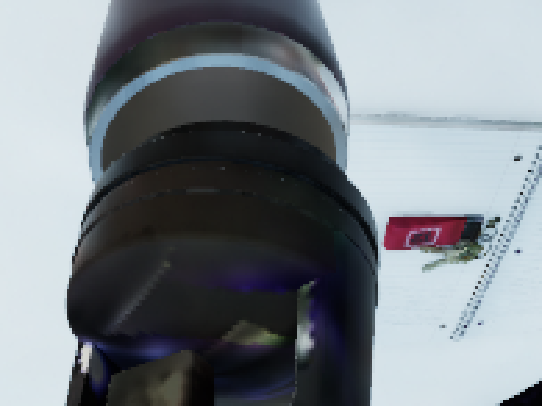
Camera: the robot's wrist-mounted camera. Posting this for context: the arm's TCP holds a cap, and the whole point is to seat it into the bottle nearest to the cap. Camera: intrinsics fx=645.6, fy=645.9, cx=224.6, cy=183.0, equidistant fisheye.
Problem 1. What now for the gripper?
Swing the cap's tail end 8.2° right, pivoting on its leading end. Move the cap 3.4 mm left and 0.7 mm towards the camera. Then guide it straight in.
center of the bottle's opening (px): [218, 166]
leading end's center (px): [233, 222]
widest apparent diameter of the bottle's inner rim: 236 px
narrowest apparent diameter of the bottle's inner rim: 181 px
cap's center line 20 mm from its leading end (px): [225, 280]
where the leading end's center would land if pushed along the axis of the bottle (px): [230, 168]
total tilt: 8.3°
